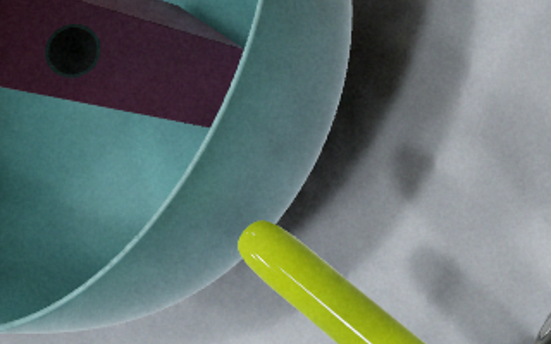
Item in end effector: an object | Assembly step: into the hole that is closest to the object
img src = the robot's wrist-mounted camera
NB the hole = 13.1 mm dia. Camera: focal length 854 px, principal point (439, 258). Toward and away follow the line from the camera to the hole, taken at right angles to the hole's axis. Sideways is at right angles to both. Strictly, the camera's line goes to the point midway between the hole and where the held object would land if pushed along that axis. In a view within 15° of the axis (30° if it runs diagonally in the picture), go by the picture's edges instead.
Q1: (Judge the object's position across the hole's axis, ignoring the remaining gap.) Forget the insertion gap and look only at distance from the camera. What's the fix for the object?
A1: Move it toward the camera.
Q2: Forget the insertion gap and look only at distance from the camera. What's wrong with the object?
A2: Too far from the camera.
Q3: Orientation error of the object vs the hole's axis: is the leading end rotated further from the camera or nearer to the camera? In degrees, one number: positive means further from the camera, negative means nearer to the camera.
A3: -15.2
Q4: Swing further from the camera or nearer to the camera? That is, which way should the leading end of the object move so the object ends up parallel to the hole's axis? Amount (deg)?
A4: 15.2° further
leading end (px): (250, 234)
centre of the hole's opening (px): (73, 51)
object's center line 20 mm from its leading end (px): (314, 287)
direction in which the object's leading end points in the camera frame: [-0.76, -0.58, 0.30]
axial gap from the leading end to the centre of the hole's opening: 84.7 mm
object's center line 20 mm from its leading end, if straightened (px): (304, 280)
